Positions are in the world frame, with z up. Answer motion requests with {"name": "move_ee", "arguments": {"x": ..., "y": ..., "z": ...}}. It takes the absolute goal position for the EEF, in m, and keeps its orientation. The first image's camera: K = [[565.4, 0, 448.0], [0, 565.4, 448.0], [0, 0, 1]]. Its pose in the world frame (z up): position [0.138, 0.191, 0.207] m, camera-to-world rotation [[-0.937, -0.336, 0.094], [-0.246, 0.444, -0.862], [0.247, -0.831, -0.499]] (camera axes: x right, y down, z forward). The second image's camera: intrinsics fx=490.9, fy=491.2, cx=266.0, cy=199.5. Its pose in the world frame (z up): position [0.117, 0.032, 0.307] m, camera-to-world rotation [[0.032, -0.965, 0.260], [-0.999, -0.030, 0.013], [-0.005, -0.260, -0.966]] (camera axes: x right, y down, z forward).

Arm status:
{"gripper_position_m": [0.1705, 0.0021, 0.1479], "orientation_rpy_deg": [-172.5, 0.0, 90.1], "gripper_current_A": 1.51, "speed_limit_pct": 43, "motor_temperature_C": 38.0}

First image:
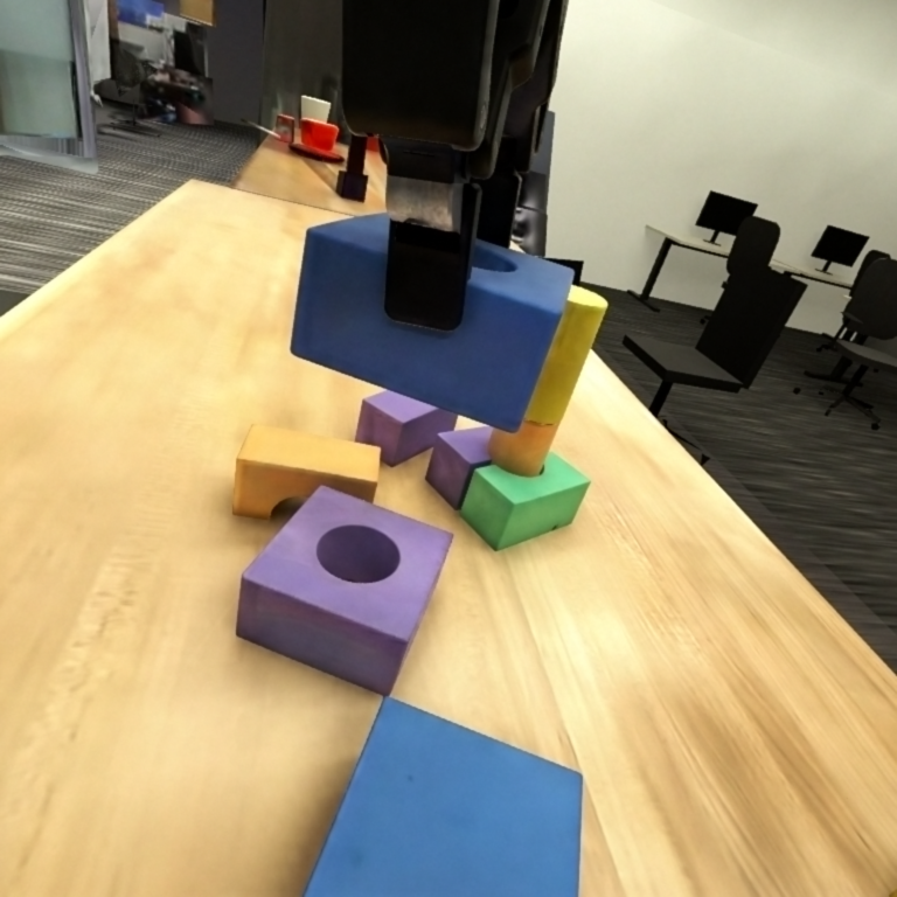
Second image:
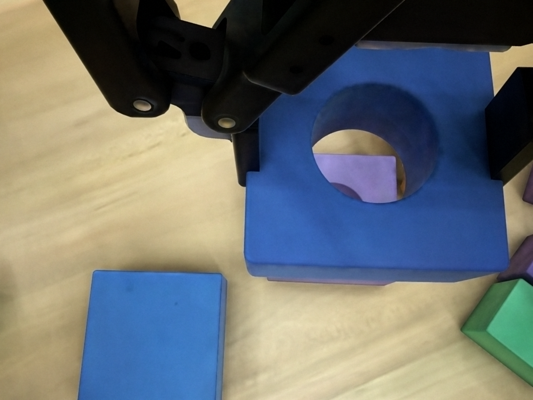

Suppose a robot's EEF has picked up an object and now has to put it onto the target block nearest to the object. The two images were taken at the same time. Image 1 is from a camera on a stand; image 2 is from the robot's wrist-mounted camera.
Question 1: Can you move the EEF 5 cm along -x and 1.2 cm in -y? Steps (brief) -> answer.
Now at [0.1705, 0.0021, 0.1479]
Move by [-0.0500, -0.0120, 0.0000]
x: 0.1705 - 0.0500 = 0.1205
y: 0.0021 - 0.0120 = -0.0099
z: 0.1479 + 0.0000 = 0.1479
So: {"name": "move_ee", "arguments": {"x": 0.1205, "y": -0.0099, "z": 0.1479}}

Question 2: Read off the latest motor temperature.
38.0 C
